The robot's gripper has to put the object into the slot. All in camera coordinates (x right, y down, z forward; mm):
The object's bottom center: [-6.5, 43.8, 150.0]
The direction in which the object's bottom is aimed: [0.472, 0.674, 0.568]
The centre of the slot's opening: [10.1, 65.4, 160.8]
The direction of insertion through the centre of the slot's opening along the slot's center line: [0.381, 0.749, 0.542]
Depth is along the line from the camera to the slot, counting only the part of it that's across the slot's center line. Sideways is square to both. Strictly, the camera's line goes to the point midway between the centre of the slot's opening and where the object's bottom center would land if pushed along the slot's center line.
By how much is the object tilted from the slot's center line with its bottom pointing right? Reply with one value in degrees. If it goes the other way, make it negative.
+7
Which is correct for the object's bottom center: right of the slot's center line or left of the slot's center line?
Left
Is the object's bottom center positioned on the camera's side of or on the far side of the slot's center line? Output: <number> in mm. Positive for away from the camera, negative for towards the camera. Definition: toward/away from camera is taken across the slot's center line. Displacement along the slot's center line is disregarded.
+6.4
